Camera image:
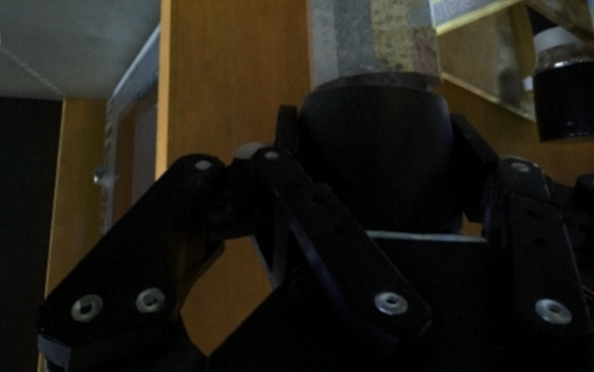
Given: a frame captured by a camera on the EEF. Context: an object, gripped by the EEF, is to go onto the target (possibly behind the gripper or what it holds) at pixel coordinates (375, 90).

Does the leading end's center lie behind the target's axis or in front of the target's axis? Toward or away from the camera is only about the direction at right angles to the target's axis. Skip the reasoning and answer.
in front
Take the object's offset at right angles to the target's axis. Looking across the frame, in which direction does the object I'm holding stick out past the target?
To the left.
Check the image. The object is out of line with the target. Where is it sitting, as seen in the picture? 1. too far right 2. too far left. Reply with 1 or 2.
2
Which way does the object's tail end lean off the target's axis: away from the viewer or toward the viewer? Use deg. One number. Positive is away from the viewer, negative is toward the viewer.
0.3
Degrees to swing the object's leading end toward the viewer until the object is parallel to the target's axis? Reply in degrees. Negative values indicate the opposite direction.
-0.3
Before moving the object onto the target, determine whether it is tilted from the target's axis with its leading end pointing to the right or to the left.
right
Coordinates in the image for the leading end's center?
(371, 100)
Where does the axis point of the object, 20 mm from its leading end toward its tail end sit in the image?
(371, 156)
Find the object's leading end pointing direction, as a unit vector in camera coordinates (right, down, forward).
[0.05, -0.97, 0.25]
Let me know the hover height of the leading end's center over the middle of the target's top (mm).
6
